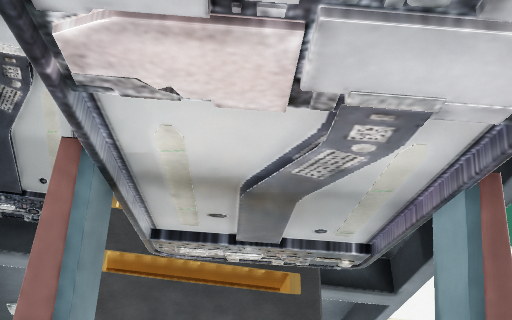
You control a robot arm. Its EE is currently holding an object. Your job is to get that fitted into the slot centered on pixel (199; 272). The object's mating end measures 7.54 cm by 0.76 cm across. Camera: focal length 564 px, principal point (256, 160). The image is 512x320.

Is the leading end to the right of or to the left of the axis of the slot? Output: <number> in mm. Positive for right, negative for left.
18
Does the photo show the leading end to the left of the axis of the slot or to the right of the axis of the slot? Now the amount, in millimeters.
18 mm right
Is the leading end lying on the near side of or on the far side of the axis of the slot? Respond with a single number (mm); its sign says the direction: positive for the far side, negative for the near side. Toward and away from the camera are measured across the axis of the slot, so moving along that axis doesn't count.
-2
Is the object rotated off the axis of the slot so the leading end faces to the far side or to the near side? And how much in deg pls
18.4 deg to the far side
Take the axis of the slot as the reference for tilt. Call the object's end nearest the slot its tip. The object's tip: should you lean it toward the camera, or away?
toward
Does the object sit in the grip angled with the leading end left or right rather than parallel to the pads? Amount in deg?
0.5 deg left
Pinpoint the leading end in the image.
(257, 253)
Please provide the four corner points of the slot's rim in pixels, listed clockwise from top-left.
(107, 251), (289, 273), (289, 292), (103, 270)
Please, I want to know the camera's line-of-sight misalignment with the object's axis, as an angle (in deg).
11.7
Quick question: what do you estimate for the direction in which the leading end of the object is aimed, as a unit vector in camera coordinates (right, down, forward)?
[-0.05, 0.35, 0.93]
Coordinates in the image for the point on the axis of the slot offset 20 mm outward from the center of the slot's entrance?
(207, 250)
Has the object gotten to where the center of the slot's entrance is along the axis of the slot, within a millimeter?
No
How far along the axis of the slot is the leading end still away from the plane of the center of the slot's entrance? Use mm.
36 mm
